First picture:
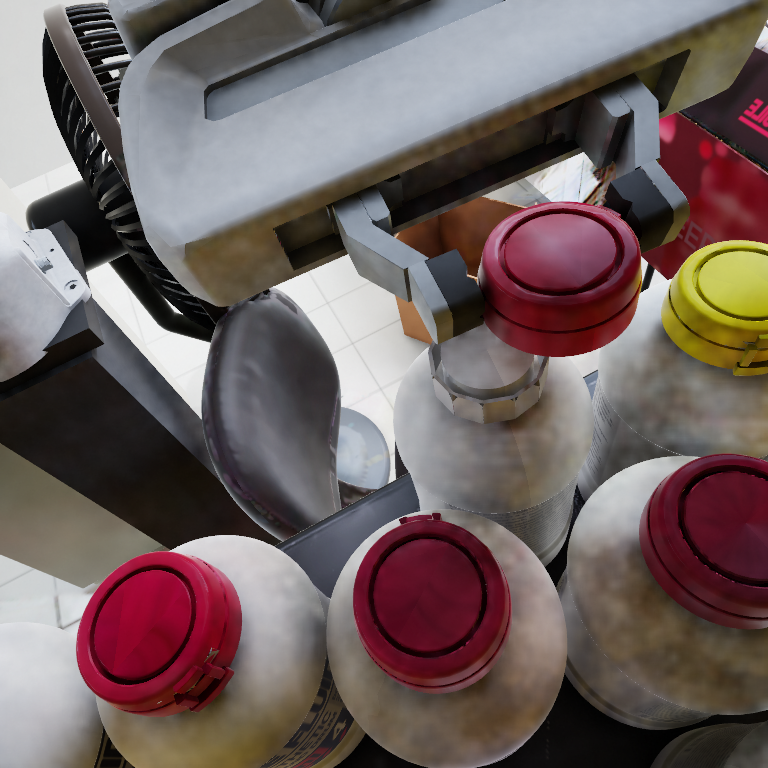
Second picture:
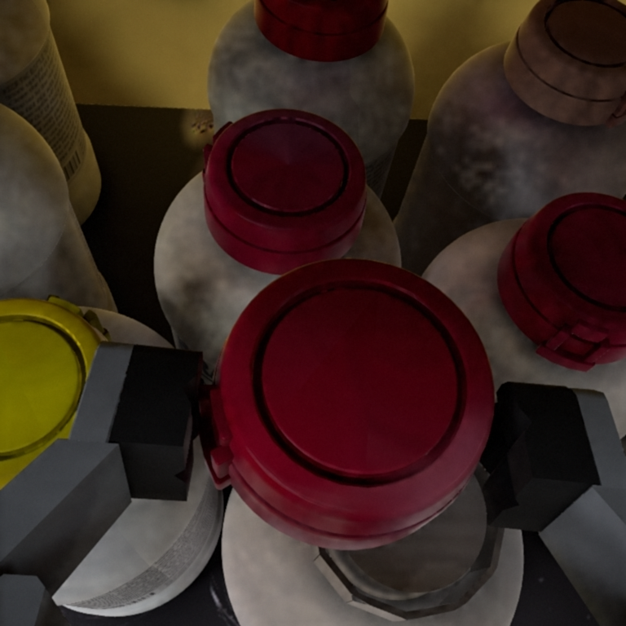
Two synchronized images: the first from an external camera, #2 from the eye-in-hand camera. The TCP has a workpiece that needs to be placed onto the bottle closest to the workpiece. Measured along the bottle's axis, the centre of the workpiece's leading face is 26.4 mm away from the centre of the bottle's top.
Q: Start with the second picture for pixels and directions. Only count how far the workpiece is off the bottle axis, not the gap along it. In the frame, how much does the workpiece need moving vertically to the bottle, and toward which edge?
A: 11 mm, toward the bottom edge
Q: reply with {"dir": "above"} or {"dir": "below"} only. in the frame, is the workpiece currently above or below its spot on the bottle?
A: {"dir": "above"}
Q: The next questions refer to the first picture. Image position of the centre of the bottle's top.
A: [486, 349]
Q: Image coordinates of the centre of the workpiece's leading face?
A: [557, 293]
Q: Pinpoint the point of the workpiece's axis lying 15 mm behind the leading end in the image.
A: [561, 256]
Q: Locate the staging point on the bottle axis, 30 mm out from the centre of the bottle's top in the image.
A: [483, 289]
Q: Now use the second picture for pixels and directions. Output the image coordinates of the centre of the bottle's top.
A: [410, 508]
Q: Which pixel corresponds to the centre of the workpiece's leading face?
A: [336, 414]
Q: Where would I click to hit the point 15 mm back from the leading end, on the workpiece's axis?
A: [350, 383]
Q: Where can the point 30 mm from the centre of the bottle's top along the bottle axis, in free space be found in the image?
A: [454, 474]
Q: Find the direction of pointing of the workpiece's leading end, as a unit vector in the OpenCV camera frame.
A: [-0.10, 0.44, 0.89]
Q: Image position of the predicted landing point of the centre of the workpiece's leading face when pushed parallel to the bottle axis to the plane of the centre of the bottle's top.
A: [320, 453]
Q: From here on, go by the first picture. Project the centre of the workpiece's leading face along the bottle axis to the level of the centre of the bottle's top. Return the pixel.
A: [552, 348]
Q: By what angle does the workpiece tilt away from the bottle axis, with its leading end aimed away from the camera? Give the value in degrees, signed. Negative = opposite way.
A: 0
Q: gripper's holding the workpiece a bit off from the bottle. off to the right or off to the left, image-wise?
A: to the right
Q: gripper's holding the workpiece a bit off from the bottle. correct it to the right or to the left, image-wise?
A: to the left
